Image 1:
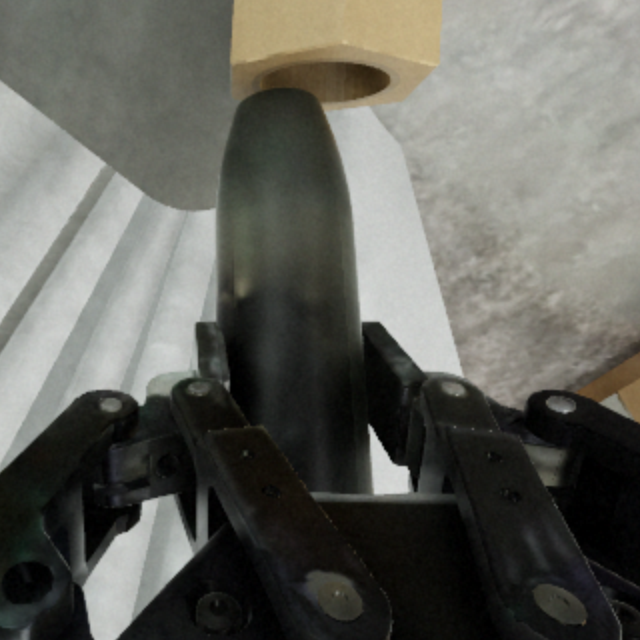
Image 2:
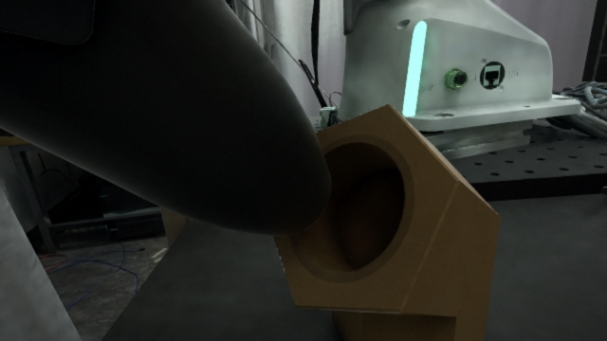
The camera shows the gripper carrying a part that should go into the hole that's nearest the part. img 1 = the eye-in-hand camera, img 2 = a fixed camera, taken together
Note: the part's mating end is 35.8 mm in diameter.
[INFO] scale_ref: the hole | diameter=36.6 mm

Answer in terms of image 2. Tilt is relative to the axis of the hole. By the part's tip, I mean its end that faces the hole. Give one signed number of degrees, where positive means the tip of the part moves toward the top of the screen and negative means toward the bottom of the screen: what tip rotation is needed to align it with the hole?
12
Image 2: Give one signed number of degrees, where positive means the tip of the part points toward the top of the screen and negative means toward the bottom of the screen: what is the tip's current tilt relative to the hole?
-12
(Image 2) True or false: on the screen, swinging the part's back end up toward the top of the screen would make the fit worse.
True
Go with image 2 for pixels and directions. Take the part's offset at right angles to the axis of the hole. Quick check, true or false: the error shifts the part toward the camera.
False
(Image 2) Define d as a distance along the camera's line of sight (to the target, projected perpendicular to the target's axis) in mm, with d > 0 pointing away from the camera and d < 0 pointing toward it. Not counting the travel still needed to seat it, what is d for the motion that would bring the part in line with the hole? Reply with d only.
-12.9
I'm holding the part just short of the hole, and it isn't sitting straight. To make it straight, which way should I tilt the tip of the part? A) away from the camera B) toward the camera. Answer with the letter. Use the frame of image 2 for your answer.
B
